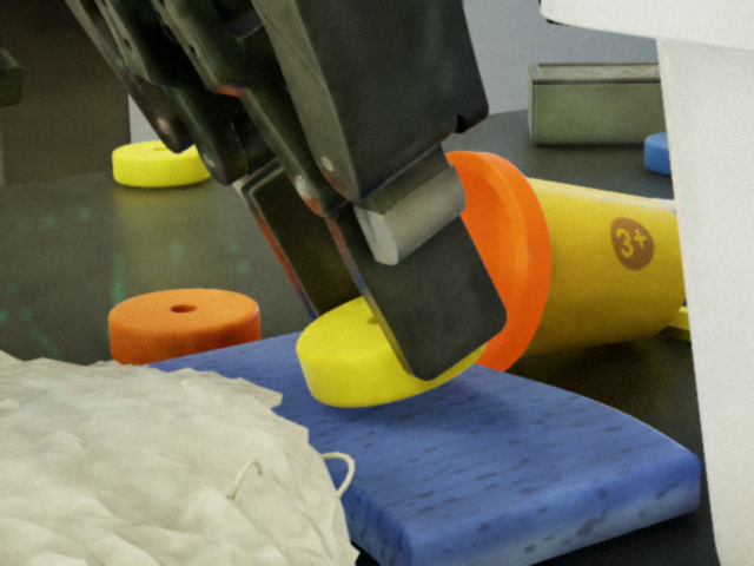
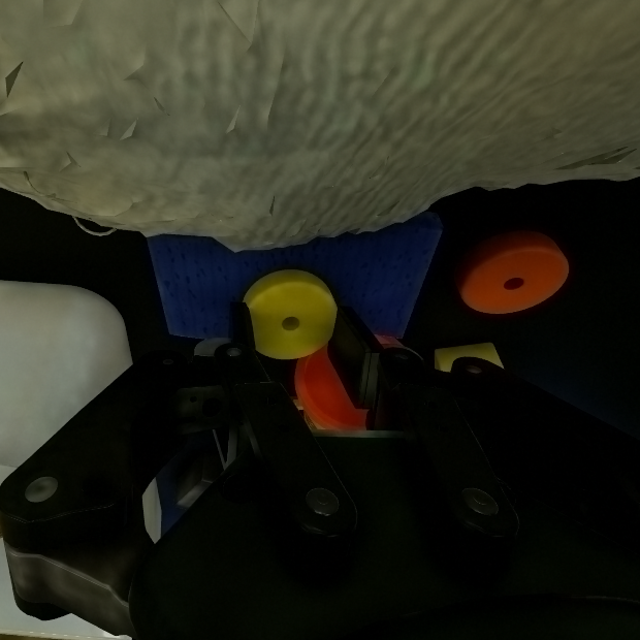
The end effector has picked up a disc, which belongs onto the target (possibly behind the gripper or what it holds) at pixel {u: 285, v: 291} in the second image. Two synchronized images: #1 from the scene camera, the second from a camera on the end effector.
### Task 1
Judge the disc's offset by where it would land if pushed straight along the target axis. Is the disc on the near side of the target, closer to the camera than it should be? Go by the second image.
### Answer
No
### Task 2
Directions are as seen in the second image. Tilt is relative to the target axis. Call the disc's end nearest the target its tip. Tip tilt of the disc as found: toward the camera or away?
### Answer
As found, the tip is tilted 14° away from the camera.
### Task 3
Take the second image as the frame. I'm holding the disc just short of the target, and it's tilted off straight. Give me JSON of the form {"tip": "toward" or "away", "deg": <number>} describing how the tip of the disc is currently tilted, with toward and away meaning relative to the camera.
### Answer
{"tip": "away", "deg": 14}
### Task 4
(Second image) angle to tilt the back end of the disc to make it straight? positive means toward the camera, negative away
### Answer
-14°
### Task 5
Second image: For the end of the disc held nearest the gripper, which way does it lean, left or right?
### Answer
right
